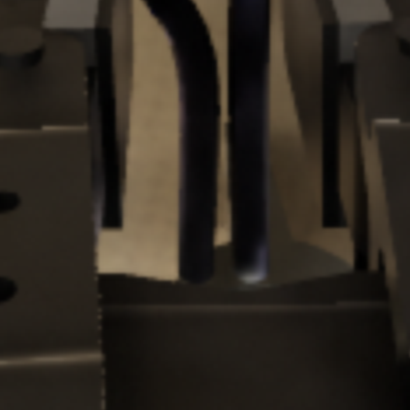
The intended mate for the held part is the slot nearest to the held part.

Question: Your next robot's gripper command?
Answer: Shift the held part 6.5 mm right and 1.5 mm towards the camera. Then push it straight in.
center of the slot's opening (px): (273, 300)
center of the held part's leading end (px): (223, 280)
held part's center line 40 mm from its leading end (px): (229, 3)
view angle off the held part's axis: 53°
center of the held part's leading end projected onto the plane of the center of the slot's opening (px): (223, 291)
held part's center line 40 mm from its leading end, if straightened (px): (219, 5)
